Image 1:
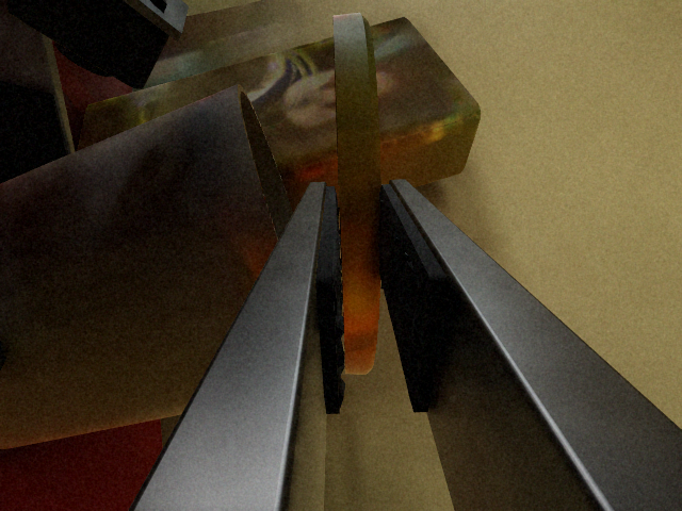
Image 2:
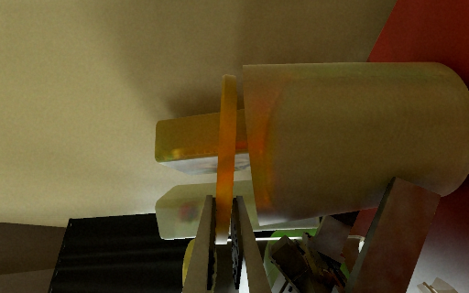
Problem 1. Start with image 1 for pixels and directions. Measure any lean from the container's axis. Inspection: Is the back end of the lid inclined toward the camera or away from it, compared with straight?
The back end is inclined 3.4° toward the camera.
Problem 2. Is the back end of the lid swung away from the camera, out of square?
No
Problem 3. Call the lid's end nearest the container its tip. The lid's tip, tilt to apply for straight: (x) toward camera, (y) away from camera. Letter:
x
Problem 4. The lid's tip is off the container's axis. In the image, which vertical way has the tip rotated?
Up
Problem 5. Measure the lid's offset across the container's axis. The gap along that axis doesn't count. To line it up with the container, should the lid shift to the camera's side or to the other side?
the other side
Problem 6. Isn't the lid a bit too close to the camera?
Yes
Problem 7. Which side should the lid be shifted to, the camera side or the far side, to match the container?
The far side, 6.4 mm.
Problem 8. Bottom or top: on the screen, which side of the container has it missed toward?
top
